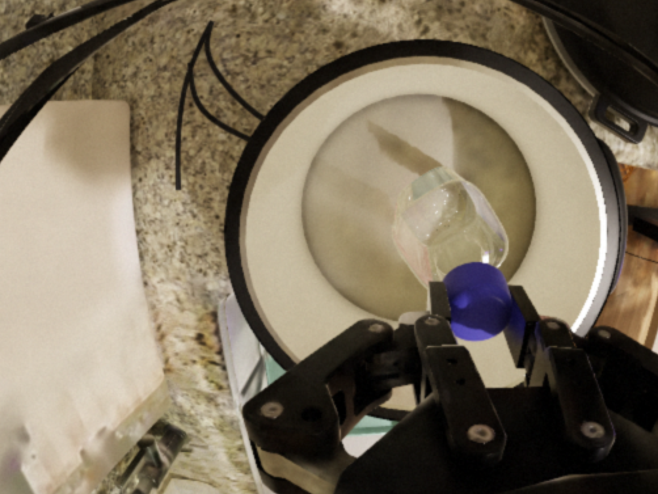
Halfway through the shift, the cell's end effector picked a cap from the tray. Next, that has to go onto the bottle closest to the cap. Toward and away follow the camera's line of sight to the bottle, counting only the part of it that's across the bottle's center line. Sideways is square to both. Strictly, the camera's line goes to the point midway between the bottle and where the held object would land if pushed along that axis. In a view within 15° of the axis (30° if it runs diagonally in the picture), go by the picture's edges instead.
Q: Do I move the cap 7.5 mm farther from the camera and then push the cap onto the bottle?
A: Not yet. That move goes the wrong way. Swing the cap's rear end 6° right and 12° closer to the camera, pivoting on its leading end. Move the cap 7.5 mm closer to the camera. Then guide it straight on.
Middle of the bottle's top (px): (462, 266)
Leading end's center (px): (473, 290)
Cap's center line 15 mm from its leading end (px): (477, 311)
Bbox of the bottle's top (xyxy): [436, 240, 488, 290]
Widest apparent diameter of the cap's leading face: 68 px
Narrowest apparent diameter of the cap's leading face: 54 px
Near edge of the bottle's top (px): (452, 242)
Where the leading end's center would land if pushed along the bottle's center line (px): (468, 279)
